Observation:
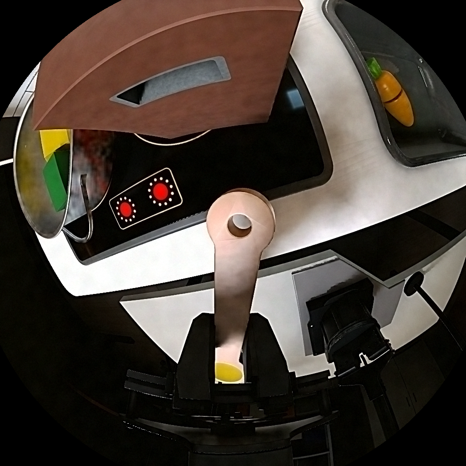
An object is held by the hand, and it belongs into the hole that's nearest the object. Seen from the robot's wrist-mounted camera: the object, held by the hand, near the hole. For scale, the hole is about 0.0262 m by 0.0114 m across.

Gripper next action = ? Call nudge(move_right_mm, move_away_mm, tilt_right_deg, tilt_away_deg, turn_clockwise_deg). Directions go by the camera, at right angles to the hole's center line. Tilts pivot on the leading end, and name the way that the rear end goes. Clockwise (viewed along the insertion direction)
nudge(-17.1, -12.2, 11, -2, 5)
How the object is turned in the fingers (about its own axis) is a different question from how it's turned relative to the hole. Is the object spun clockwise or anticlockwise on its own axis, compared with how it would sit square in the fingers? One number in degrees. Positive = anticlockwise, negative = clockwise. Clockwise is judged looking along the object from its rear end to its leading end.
14
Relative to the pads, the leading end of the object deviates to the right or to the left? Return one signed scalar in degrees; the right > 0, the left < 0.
0
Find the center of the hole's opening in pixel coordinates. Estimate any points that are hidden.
[168, 83]
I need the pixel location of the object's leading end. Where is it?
[244, 189]
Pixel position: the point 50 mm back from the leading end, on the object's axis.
[233, 303]
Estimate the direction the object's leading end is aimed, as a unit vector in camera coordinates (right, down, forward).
[0.07, -0.92, -0.39]
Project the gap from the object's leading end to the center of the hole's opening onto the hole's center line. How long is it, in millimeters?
33.0 mm
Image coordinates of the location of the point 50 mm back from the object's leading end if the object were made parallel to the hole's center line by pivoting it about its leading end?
[254, 304]
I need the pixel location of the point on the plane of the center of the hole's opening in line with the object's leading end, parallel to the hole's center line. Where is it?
[231, 91]
